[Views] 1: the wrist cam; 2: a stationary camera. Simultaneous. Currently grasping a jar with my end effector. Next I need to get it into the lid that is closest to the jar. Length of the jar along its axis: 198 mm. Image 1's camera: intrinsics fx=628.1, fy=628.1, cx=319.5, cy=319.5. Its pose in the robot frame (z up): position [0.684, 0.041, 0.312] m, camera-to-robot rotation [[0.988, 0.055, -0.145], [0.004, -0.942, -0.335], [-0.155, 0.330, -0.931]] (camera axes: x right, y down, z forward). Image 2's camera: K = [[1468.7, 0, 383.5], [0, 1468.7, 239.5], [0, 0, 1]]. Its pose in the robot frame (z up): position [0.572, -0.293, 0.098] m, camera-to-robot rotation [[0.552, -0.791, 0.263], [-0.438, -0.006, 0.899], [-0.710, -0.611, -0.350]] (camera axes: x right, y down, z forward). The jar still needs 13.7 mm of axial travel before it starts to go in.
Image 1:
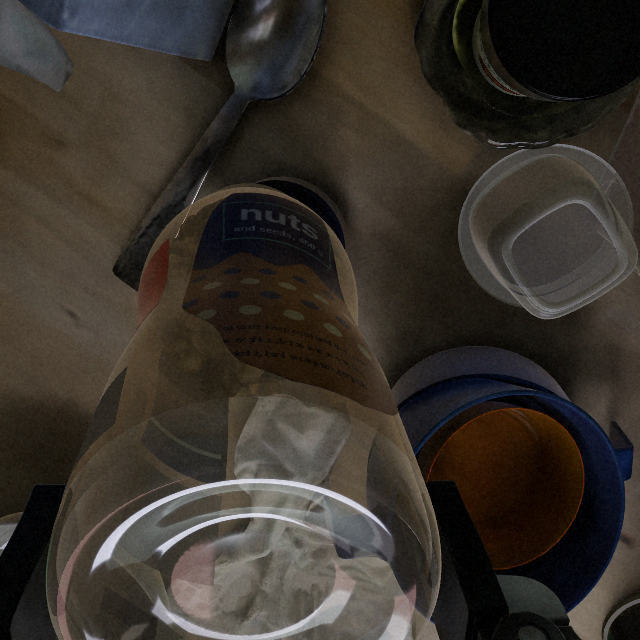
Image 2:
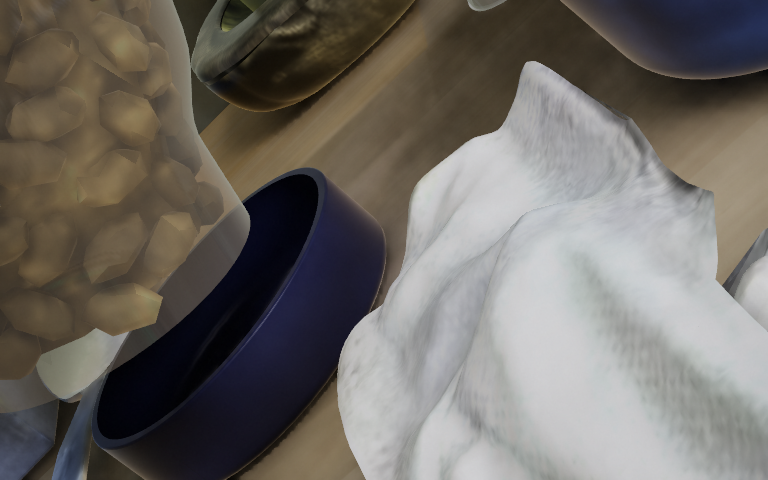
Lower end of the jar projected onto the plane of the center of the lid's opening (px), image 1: (257, 240)

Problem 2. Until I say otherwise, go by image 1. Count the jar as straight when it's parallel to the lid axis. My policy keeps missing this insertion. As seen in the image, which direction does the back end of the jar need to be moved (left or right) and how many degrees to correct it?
Left, 14 degrees

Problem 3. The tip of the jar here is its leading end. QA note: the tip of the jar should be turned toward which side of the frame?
Right
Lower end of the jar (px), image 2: (110, 302)
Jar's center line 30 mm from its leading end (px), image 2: (16, 173)
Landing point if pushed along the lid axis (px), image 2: (166, 346)
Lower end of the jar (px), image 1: (249, 247)
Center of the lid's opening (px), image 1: (278, 248)
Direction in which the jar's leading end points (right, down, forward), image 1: [-0.10, -0.44, 0.89]

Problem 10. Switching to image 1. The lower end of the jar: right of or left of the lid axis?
Left

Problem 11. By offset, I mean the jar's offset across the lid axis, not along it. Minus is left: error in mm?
-11 mm
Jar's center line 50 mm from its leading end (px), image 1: (249, 289)

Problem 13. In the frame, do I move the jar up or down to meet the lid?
down

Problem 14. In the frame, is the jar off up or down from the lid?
up
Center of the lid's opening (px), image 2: (205, 301)

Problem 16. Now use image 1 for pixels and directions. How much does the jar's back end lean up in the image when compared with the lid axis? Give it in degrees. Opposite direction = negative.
-7

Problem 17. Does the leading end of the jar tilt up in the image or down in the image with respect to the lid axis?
Up
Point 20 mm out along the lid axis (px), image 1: (268, 258)
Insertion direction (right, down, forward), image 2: [0.71, 0.61, 0.35]
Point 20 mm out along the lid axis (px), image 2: (123, 237)

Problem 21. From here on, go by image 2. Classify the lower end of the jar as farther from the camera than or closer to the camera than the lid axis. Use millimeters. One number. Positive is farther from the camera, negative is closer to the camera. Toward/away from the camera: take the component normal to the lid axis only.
2

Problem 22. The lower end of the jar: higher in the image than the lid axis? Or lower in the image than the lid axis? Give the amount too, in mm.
Lower, 11 mm

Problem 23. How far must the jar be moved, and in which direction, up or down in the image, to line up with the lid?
11 mm up
